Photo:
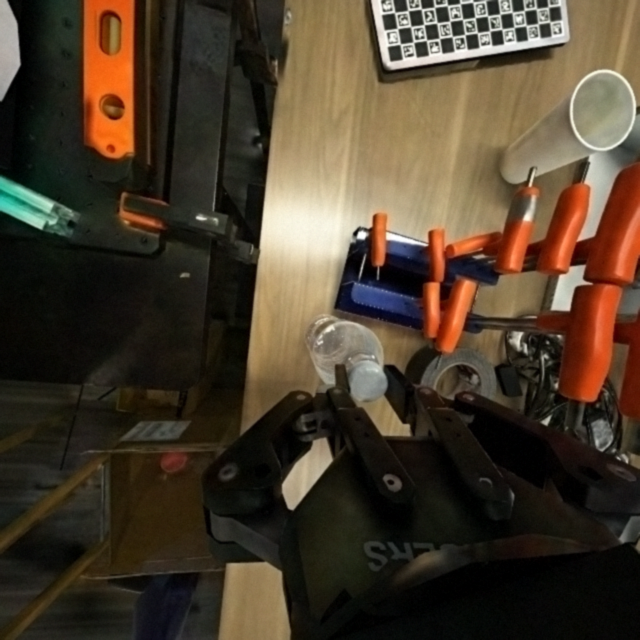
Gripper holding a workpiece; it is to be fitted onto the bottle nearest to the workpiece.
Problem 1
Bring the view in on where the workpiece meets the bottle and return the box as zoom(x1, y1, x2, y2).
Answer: zoom(320, 340, 420, 440)
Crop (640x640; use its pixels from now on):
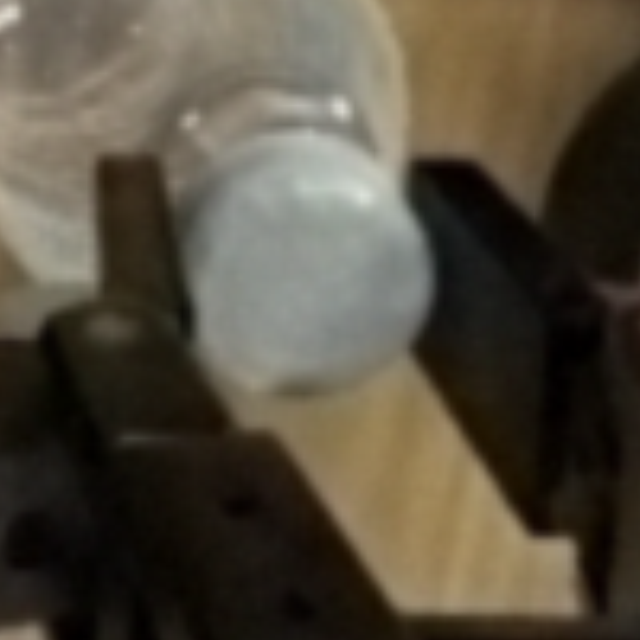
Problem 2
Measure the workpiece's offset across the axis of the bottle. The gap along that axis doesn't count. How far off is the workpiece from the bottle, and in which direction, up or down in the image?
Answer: 2.6 mm down
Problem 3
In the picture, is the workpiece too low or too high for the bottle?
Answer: It's too low in the picture.
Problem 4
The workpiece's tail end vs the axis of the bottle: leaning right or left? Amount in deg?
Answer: left, 6°
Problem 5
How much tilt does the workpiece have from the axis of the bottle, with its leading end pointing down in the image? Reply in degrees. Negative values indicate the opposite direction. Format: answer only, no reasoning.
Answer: -14
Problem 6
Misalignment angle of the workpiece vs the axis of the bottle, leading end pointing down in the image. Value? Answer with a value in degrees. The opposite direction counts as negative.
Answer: -14
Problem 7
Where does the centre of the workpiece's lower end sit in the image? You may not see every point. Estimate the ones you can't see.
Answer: (286, 239)
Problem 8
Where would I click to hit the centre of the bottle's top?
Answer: (289, 197)
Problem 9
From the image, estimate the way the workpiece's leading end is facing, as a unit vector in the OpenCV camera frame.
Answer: [-0.01, -0.33, 0.94]
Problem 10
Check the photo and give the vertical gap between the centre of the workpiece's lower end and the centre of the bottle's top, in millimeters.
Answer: 6.3 mm
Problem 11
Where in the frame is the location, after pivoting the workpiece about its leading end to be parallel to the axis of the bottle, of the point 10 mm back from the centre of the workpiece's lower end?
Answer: (317, 272)
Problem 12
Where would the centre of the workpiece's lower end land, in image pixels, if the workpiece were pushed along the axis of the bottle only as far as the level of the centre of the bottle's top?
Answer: (269, 220)
